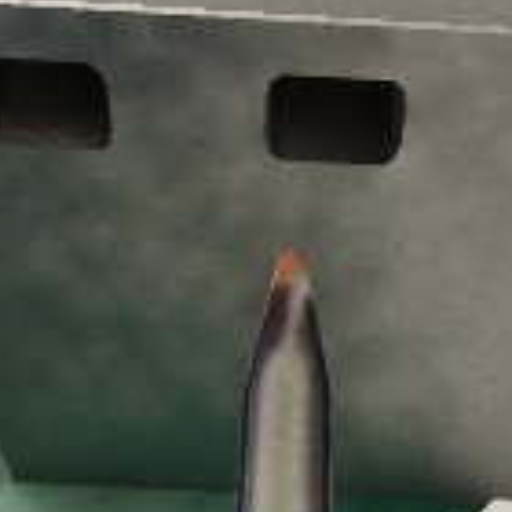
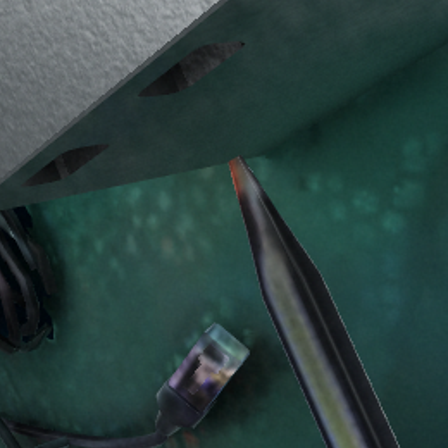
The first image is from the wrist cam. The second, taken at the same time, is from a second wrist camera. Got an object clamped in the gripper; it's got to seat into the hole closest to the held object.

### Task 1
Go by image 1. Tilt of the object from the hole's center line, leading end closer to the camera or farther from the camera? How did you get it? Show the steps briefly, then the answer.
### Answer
If it were straight, the object would be seen about 44° from end-on
It's seen about 46° from end-on
Its tail end leans 46 - 44 = 2° farther from the camera, so its leading end points closer to the camera
=> Closer
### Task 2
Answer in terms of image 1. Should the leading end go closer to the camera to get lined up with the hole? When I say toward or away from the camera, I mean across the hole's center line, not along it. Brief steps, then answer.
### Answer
Image 1: leading end at (292, 252), hole at (334, 122)
Image 2: leading end at (234, 158), hole at (190, 70)
Let g be the gap along the axis, d the offset away from image 1's camera, and s the offset to the right in image 1
s ≈ -4.4 mm
In image 1 it looks 12.4 mm out along the axis: 0.62 g + 0.78 d + 0.02 s = 12.4
In image 2 it looks 14.1 mm out along the axis: 0.96 g + 0.2 d - 0.19 s = 14.1
Solving: g = 12.6 mm, d = 6.0 mm
=> Yes
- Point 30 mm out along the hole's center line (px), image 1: (331, 339)
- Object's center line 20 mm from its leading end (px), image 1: (287, 402)
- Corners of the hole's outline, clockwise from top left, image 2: (131, 98), (201, 43), (251, 40), (181, 92)
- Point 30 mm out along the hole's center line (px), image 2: (275, 267)
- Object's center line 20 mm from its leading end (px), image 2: (290, 283)
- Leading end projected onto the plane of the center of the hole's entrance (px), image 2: (201, 80)
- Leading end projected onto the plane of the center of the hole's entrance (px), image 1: (295, 169)
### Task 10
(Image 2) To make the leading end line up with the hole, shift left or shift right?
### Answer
Left
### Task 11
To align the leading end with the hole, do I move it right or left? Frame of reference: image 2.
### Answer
Left
